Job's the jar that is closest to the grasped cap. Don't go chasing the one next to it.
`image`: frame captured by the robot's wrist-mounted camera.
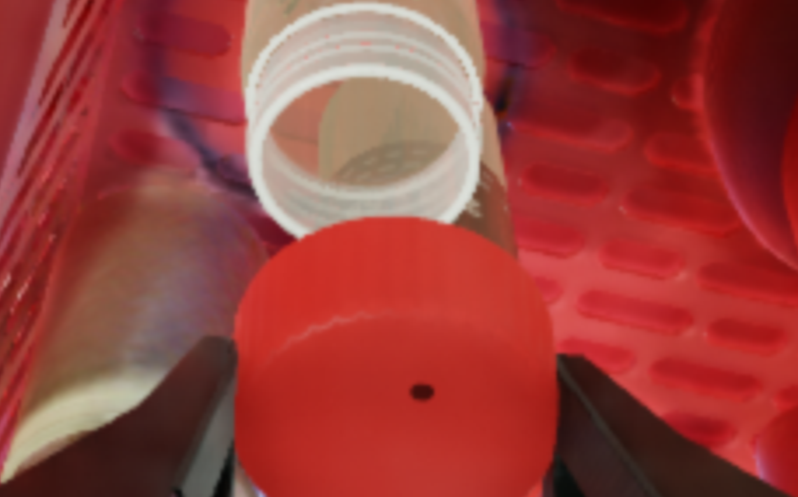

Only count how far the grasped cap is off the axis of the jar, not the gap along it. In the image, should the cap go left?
Yes
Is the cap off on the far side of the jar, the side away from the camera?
Yes
